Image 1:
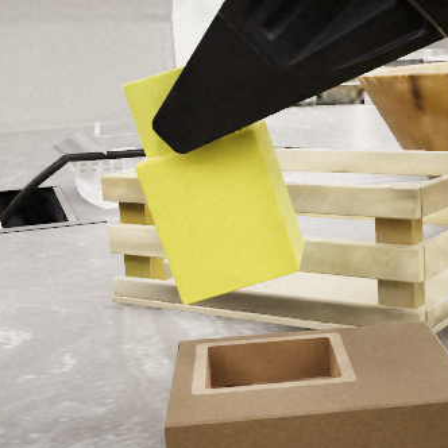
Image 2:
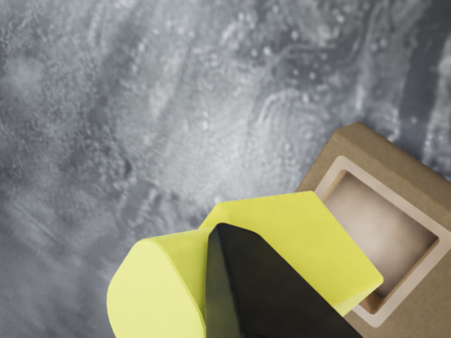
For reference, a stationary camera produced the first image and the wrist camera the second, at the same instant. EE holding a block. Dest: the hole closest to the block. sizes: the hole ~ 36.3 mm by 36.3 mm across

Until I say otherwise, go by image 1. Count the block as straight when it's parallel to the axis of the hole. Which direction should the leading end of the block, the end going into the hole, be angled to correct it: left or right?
left
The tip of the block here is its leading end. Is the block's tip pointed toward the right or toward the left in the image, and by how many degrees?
Toward the right, 14°
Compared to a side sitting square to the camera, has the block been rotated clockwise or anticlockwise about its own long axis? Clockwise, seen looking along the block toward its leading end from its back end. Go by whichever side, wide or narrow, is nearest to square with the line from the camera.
Clockwise
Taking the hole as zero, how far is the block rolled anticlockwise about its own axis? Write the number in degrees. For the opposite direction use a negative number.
-7
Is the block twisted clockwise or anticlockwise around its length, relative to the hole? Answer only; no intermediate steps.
Clockwise
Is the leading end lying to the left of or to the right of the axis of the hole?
Left
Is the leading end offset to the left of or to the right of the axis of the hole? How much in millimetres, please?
5 mm left
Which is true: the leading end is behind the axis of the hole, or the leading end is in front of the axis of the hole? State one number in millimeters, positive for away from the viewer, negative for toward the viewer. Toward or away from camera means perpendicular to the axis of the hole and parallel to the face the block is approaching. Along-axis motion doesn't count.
-2
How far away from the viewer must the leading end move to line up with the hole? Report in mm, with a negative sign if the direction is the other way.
2
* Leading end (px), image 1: (247, 272)
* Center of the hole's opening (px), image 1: (271, 361)
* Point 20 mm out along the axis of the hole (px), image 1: (267, 292)
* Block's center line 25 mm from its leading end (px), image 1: (217, 186)
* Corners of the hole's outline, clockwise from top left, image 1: (207, 346), (328, 336), (342, 377), (204, 389)
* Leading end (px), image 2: (312, 266)
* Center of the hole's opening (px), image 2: (358, 243)
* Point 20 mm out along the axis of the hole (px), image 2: (337, 265)
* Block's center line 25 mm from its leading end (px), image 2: (255, 284)
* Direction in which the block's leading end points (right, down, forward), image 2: [0.70, -0.04, 0.72]
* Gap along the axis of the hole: 26 mm
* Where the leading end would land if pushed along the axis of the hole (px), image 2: (342, 236)
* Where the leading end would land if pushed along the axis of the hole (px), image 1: (253, 364)
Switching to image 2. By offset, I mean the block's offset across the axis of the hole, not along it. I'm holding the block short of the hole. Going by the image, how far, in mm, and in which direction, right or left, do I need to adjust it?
5 mm, right
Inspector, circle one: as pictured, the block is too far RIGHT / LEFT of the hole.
Left
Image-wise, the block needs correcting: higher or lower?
Lower
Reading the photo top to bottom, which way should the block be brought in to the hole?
Toward the bottom
